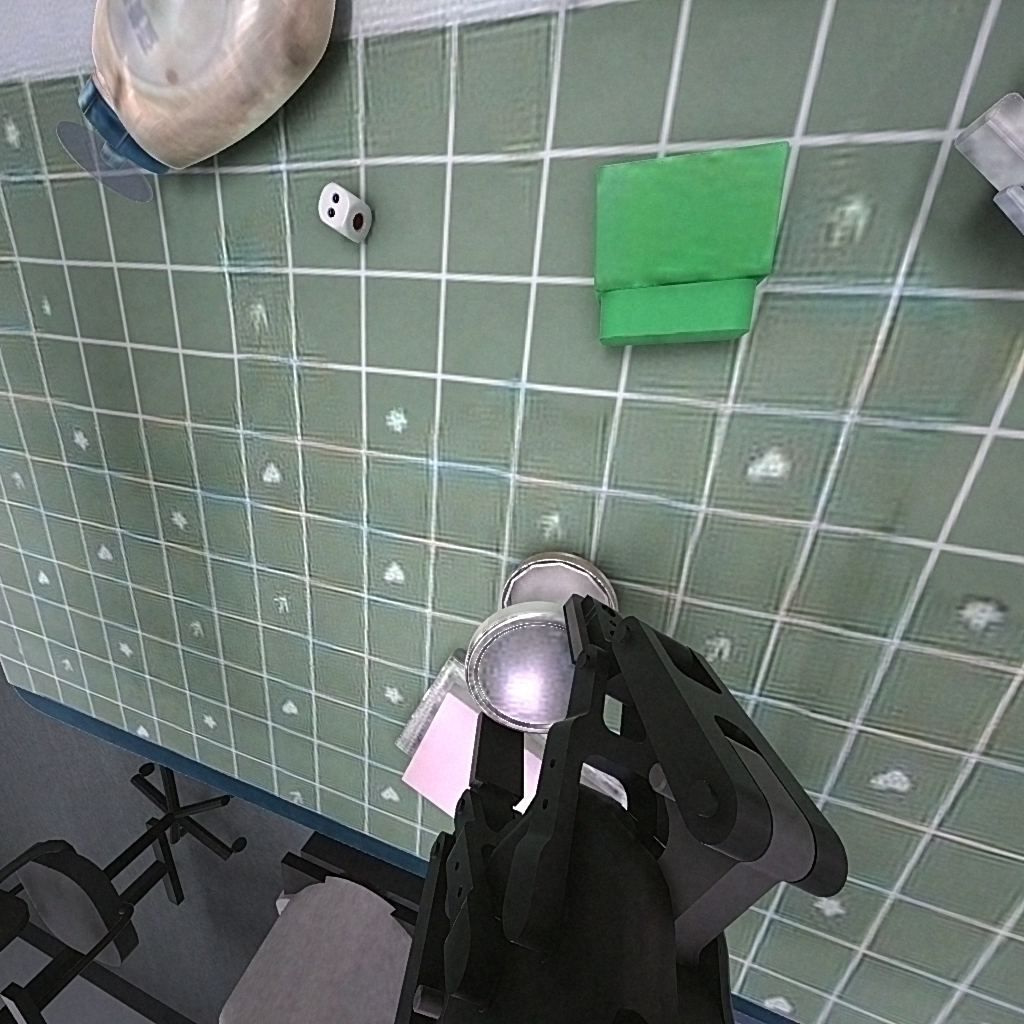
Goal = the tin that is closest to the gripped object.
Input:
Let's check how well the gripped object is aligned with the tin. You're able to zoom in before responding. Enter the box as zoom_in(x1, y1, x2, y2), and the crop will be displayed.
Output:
zoom_in(350, 440, 650, 740)
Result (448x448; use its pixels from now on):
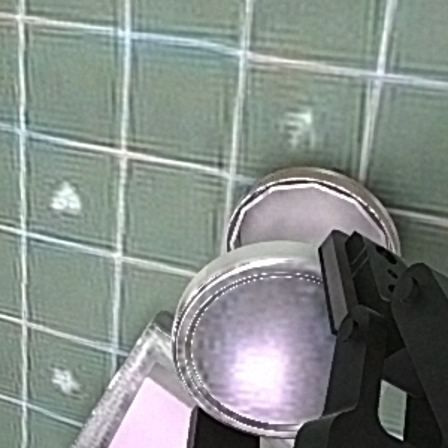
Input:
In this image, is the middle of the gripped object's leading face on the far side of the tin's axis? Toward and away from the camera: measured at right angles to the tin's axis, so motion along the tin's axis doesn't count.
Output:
Yes
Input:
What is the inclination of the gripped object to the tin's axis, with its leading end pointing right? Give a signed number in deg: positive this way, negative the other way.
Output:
-14
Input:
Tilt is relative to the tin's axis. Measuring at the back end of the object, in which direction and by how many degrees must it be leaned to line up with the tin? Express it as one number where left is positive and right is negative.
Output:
+14°
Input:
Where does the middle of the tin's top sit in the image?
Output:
(307, 259)
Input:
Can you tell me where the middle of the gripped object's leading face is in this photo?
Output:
(282, 334)
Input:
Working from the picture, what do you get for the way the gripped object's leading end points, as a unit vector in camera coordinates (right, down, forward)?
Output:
[0.05, -0.33, 0.94]
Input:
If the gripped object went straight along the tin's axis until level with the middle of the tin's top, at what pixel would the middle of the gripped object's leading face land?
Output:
(305, 268)
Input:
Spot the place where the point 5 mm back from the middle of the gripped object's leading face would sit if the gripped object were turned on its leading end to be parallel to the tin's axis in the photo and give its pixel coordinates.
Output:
(278, 344)
